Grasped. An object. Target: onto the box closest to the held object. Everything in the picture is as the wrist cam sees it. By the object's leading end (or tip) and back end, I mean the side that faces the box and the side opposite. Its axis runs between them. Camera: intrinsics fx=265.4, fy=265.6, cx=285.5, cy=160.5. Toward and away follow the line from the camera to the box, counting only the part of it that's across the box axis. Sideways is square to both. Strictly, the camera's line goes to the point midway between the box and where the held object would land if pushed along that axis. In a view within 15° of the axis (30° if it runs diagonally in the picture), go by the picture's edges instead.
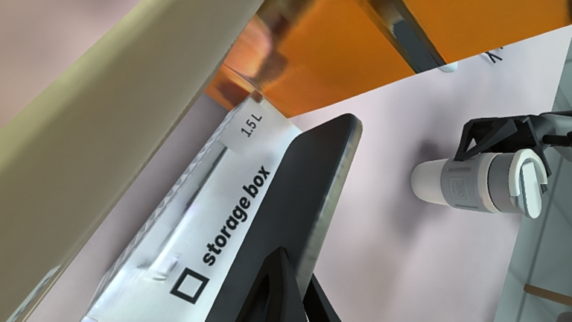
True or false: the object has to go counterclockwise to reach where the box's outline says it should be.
False.
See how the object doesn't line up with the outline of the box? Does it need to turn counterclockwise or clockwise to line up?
clockwise
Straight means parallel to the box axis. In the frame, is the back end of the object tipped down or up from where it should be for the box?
up
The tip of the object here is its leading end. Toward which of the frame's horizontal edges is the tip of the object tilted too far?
Toward the bottom edge
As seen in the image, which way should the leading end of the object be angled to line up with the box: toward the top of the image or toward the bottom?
top
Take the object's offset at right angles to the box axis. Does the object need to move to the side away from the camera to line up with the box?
No
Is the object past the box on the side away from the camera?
Yes
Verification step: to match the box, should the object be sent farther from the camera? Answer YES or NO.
NO
